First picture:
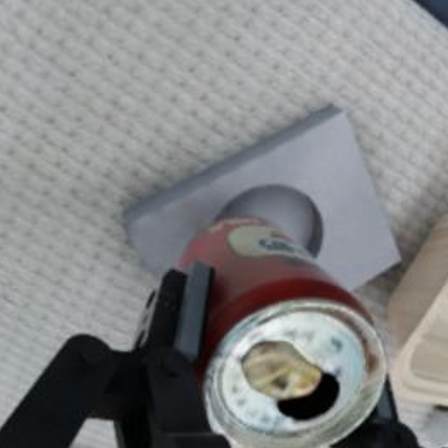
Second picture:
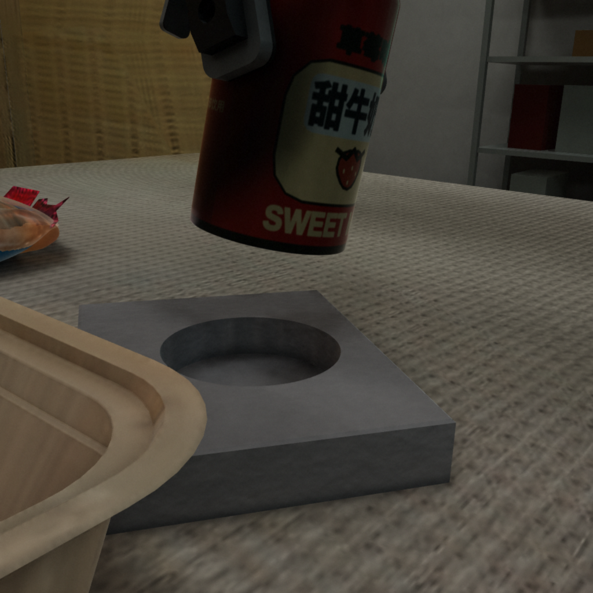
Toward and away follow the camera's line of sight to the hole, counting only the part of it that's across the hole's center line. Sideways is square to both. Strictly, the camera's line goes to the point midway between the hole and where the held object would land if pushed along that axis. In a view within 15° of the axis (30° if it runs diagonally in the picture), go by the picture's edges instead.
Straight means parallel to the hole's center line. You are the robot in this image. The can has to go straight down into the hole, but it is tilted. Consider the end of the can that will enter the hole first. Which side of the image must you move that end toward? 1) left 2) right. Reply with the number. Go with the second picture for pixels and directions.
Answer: 2
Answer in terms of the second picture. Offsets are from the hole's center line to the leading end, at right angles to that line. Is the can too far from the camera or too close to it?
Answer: Too far from the camera, by 20.0 mm.
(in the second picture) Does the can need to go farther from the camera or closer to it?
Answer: Closer to the camera, by 20.0 mm.
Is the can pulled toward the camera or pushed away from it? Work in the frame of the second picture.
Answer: pushed
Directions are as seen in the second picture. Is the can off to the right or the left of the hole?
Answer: It's off to the right.
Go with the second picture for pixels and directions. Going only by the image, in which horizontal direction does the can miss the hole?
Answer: Rightward
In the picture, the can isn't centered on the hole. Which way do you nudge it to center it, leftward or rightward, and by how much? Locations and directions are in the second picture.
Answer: Leftward, 5.1 mm
